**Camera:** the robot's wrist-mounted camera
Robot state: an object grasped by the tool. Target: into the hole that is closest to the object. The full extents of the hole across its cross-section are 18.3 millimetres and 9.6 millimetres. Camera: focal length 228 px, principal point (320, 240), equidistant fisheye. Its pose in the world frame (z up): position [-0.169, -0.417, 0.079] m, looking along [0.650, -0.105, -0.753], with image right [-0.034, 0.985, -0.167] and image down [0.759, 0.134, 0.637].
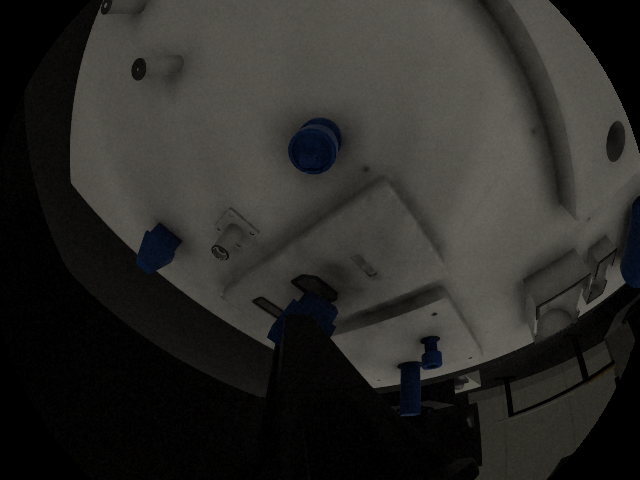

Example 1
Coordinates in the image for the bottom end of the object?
(321, 303)
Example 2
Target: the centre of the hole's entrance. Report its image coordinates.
(316, 289)
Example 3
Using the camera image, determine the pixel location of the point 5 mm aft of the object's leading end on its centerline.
(316, 310)
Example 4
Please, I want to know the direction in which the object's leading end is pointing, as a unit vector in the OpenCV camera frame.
[0.43, -0.45, 0.78]
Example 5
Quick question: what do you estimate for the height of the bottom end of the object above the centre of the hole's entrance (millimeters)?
5
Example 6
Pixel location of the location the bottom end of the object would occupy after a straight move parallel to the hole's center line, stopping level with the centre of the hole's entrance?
(323, 294)
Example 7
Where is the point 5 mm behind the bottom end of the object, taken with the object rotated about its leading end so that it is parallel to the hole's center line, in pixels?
(319, 312)
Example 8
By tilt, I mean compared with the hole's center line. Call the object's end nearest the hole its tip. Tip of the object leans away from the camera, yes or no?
Yes
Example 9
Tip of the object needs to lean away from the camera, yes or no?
No
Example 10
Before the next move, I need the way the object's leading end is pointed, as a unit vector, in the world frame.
[0.15, 0.28, -0.95]
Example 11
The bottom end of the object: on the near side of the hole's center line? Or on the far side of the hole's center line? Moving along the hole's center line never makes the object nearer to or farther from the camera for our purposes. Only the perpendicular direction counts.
far side
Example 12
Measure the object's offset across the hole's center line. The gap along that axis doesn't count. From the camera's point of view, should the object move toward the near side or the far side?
Toward the near side.
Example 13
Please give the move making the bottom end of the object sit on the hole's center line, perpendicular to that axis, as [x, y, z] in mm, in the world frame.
[-2.8, -3.2, 0.0]
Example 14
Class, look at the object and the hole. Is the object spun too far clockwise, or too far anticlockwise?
anticlockwise
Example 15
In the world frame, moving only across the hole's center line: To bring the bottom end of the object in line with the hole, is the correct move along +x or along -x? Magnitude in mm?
3 mm -x
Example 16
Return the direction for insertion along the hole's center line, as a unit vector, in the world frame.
[0.00, 0.00, -1.00]
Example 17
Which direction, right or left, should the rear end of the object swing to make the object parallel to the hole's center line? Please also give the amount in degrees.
17° right
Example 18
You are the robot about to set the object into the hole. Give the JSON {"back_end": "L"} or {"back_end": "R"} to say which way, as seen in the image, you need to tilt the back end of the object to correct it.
{"back_end": "R"}
